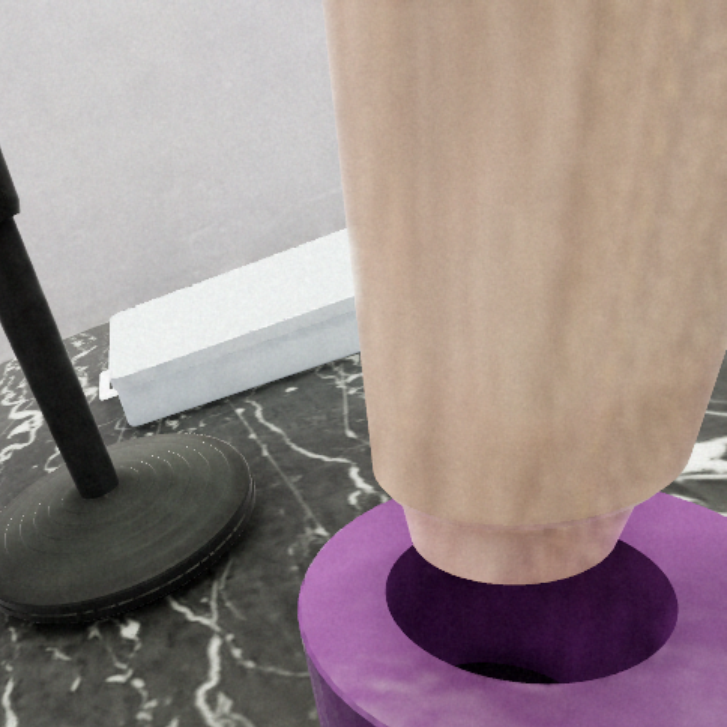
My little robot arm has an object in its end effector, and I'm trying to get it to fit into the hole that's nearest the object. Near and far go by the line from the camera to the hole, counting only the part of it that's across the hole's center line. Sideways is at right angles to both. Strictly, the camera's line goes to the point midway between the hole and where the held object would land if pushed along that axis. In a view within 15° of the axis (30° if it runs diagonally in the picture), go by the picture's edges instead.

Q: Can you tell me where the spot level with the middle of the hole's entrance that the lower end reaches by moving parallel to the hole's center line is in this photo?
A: (501, 577)

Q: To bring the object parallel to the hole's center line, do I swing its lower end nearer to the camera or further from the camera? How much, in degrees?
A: Further, 1°

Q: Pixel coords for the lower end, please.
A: (505, 533)

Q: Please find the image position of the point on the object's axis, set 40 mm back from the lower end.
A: (535, 163)

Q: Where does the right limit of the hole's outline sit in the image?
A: (677, 601)

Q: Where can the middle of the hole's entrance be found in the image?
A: (515, 588)

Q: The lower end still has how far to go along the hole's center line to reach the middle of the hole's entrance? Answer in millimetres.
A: 7.5 mm

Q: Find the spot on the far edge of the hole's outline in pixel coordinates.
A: (521, 517)

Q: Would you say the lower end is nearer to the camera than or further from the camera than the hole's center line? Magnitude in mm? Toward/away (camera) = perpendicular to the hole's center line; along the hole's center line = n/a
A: Further, 2.1 mm

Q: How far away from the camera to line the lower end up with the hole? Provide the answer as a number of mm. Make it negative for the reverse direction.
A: -2.1

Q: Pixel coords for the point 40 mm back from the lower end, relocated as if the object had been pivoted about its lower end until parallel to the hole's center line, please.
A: (540, 163)

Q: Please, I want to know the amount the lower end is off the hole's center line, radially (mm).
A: 2.7 mm
